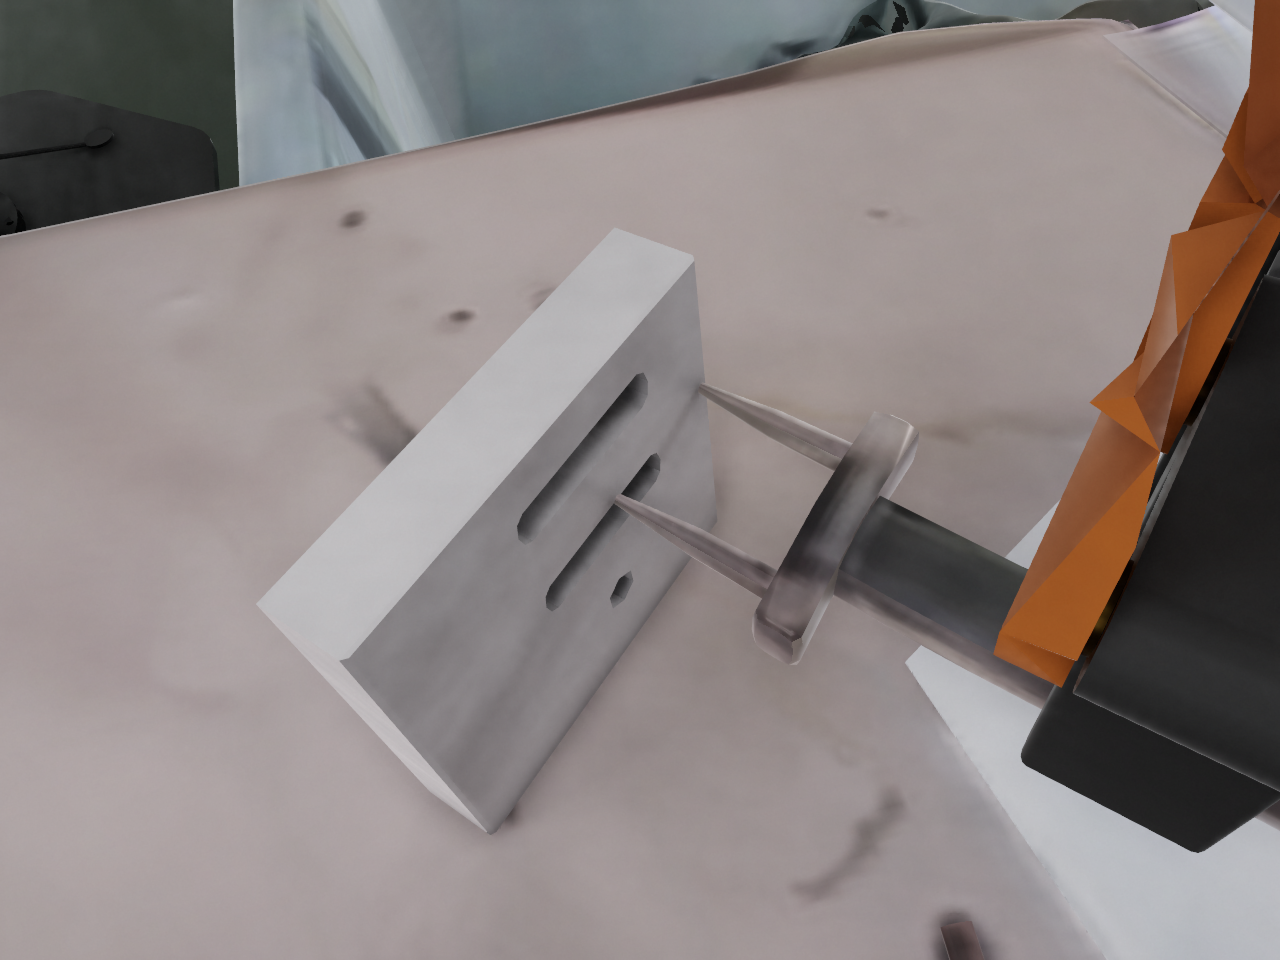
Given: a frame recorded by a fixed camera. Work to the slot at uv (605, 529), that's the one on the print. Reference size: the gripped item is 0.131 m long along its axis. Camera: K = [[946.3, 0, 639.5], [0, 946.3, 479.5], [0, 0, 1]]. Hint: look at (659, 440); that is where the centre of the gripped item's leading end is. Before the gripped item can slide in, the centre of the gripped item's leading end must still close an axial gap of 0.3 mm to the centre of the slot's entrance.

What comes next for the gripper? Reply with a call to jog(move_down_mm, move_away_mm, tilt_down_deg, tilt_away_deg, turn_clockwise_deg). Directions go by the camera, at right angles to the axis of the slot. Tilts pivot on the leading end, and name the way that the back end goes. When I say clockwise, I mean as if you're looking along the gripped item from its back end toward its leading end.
jog(15.8, -2.9, -2, -4, 0)
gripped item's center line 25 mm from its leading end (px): (803, 513)
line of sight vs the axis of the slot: 66°
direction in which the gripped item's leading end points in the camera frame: [-0.83, -0.44, 0.34]
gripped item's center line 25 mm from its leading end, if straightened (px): (804, 506)
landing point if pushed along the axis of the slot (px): (657, 439)
